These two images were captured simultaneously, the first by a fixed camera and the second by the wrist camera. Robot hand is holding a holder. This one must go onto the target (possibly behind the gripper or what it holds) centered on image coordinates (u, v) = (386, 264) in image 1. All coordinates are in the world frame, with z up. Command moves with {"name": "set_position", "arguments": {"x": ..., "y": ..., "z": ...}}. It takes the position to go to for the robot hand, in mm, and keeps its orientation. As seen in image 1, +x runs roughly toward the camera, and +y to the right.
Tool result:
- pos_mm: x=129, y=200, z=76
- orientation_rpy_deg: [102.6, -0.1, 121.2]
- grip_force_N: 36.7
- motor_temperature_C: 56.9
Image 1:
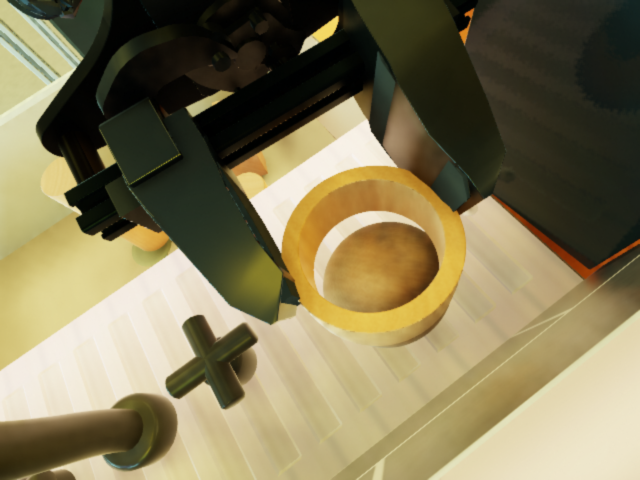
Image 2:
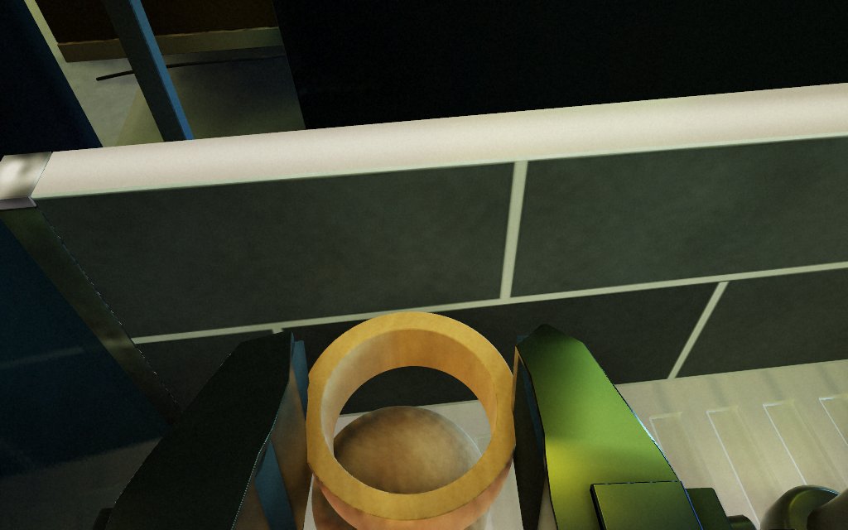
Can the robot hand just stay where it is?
{"name": "set_position", "arguments": {"x": 129, "y": 200, "z": 76}}
